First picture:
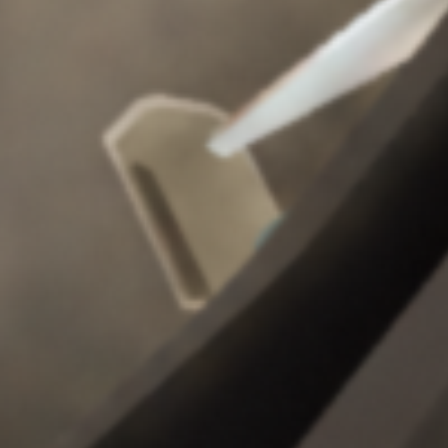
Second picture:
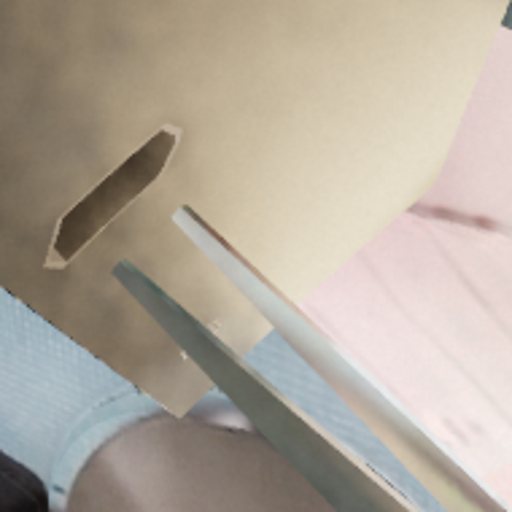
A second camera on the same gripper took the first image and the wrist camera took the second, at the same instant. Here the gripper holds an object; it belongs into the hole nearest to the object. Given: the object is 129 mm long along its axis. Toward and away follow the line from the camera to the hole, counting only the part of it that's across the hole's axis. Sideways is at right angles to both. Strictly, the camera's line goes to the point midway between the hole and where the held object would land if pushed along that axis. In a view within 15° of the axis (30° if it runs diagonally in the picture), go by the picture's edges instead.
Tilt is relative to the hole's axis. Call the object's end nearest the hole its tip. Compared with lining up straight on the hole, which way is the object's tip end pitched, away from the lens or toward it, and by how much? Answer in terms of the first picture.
Toward the lens, 3.0°
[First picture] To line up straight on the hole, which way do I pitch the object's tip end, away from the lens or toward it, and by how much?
Away from the lens, 3.0°
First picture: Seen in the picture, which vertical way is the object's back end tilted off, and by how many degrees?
Up, 2.3°
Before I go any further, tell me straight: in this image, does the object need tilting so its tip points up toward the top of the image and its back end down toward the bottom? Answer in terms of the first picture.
Yes
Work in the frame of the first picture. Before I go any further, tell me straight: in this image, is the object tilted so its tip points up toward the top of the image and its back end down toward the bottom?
No
